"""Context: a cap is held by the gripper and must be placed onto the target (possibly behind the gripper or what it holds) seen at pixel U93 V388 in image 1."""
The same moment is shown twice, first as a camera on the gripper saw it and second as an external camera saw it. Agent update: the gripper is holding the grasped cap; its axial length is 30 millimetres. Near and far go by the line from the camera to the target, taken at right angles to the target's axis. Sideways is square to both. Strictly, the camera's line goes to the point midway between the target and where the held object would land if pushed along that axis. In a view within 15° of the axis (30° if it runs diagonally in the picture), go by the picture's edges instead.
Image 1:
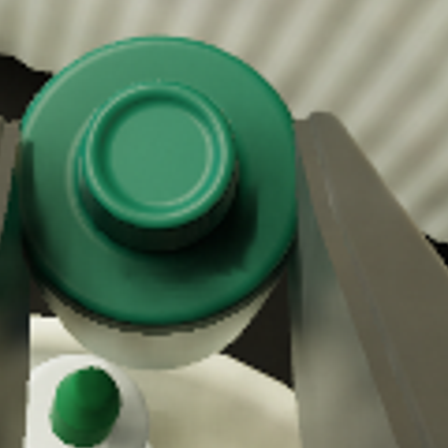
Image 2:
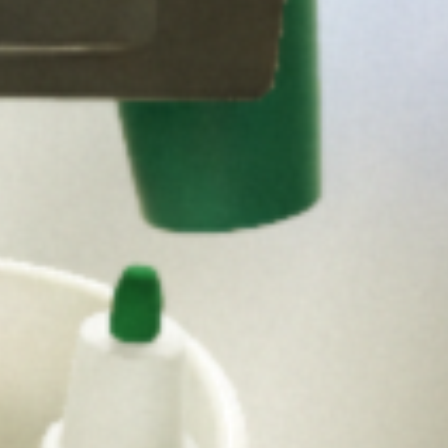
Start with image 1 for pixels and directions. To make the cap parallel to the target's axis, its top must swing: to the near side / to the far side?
Far side
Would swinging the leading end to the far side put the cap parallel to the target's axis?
No
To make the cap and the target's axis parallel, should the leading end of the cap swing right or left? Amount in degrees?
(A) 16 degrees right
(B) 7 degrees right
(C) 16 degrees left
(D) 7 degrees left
D
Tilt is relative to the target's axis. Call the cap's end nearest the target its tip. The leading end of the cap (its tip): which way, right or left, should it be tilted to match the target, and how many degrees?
Left, 7°
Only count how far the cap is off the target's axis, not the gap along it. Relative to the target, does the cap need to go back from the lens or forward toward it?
Forward toward the lens, 9 mm.
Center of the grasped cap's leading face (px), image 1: (155, 259)
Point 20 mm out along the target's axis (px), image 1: (137, 313)
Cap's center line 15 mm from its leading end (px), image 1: (153, 207)
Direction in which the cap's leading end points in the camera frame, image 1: [0.00, 0.28, 0.96]
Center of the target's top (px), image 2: (139, 269)
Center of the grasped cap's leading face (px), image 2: (230, 207)
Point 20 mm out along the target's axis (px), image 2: (137, 70)
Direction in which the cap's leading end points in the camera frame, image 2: [0.16, 0.89, 0.42]
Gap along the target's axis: 7 mm
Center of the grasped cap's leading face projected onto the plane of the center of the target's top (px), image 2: (228, 276)
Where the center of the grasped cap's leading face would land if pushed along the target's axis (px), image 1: (139, 287)
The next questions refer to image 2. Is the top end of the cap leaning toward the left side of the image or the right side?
Left side
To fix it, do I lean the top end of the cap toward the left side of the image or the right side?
Right side
